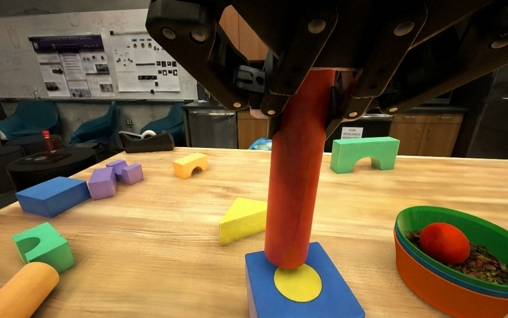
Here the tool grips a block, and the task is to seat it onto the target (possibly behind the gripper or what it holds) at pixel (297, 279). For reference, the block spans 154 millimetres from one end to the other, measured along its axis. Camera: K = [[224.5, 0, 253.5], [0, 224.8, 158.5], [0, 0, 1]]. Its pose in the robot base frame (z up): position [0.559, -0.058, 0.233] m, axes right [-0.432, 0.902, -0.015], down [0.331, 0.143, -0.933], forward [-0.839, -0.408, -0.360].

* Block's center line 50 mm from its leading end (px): [291, 204]
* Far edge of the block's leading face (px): [286, 237]
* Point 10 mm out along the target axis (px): [298, 270]
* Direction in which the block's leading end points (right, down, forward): [-0.04, 0.92, 0.39]
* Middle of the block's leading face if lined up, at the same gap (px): [298, 269]

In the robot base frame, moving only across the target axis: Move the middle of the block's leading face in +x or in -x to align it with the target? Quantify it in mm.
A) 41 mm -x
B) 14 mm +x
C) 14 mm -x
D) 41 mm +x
B

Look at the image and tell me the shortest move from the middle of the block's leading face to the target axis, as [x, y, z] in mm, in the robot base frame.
[13.9, 15.4, 0.0]

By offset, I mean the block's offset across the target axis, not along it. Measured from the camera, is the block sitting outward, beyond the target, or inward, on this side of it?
Outward

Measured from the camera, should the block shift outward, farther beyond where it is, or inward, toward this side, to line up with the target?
Inward

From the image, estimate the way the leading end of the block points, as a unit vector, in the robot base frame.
[-0.01, -0.06, -1.00]

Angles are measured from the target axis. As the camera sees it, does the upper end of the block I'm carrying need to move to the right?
No

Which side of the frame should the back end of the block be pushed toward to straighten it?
Left

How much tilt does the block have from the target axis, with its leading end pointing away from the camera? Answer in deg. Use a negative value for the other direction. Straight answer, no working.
+1
